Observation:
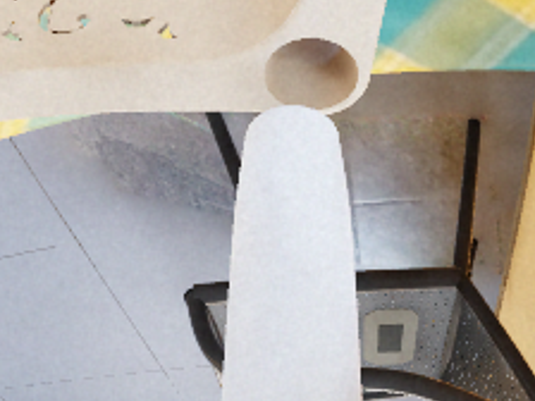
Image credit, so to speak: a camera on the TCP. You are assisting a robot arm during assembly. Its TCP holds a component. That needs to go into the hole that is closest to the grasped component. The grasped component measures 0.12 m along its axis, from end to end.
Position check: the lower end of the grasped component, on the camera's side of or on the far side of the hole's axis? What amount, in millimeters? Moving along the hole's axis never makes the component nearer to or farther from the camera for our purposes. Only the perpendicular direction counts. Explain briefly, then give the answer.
Leading end at (292, 138), hole at (311, 75)
Gap along the axis ≈ 13.6 mm
Pushed straight in, it lands at (291, 92)
Its miss has a component of 16.7 px away from the camera
Scale that way ≈ 4.38 px/mm
Offset = 16.7 / 4.38 = 3.8 mm
Answer: far side, 3.8 mm
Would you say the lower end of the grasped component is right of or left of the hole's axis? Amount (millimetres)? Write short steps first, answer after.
Leading end at (292, 138), hole at (311, 75)
Gap along the axis ≈ 13.6 mm
Pushed straight in, it lands at (291, 92)
Its miss has a component of 20.4 px left
Scale that way ≈ 5.76 px/mm
Offset = 20.4 / 5.76 = 3.5 mm
Answer: left, 3.5 mm
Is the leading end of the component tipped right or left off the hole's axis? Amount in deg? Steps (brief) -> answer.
Leading end at (292, 138)
30 mm back along its center line: (292, 278)
If it were straight, that would be at (293, 278)
The difference has a component of 1.0 px left
At about 7.32 px/mm, that's 1.0 / 7.32 = 0.1 mm
Its back end leans asin(0.1 / 30) = 0° that way
Answer: 0 degrees
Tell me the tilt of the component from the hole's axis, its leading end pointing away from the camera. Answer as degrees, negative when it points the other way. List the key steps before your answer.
If it were straight, the component would be seen about 40° from end-on
It's seen about 40° from end-on
Its back end leans 40 - 40 = 0°
Answer: 0
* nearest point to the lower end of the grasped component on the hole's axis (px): (313, 121)
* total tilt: 0 degrees
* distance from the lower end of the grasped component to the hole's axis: 5.2 mm
